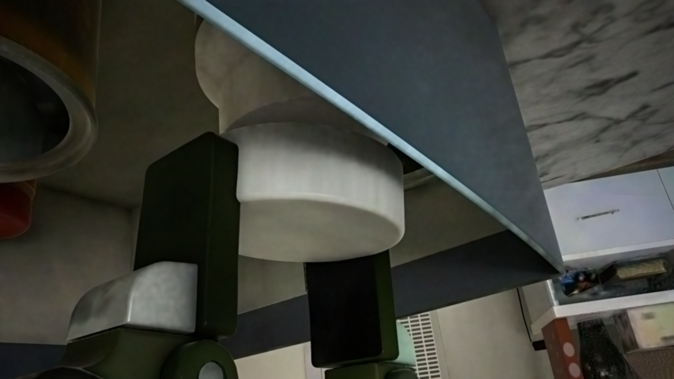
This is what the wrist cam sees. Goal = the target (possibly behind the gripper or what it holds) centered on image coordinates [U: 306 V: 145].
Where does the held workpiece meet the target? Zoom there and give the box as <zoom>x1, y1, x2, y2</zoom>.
<zoom>110, 0, 450, 340</zoom>
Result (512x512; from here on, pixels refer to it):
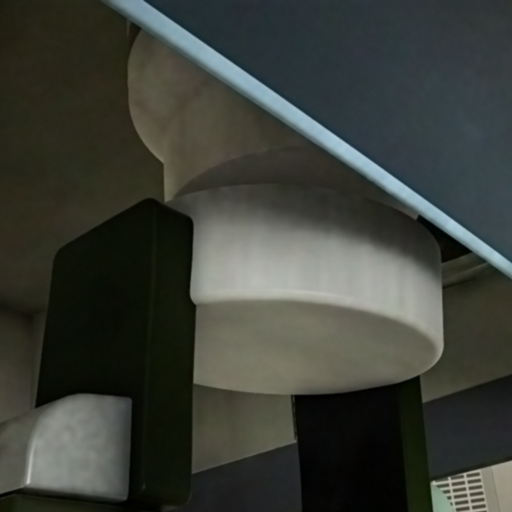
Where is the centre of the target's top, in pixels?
(295, 219)
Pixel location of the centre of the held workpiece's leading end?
(286, 258)
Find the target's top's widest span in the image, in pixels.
256 px
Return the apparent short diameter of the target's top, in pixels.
126 px
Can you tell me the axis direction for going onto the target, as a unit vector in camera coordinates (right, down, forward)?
[-0.11, -0.90, 0.41]
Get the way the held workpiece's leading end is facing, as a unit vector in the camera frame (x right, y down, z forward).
[0.02, -0.93, 0.38]
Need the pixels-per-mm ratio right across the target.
6.2
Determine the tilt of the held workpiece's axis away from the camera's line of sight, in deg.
65.9°
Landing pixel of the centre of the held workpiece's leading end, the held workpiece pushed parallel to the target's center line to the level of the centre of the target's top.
(281, 212)
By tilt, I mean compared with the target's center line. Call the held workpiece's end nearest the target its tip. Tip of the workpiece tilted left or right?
Right
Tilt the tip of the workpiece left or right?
Left
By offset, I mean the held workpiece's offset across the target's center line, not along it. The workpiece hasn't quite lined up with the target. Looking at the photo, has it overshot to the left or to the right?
It has overshot to the left.
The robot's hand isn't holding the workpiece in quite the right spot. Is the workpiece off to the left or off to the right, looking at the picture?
It's off to the left.
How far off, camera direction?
2.8 mm too close to the camera.
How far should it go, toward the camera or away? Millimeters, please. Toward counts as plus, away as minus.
-2.8 mm
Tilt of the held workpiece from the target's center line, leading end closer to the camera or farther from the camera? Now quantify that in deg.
closer, 2.4°
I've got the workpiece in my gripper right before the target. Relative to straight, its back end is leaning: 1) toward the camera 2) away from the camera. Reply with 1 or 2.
2
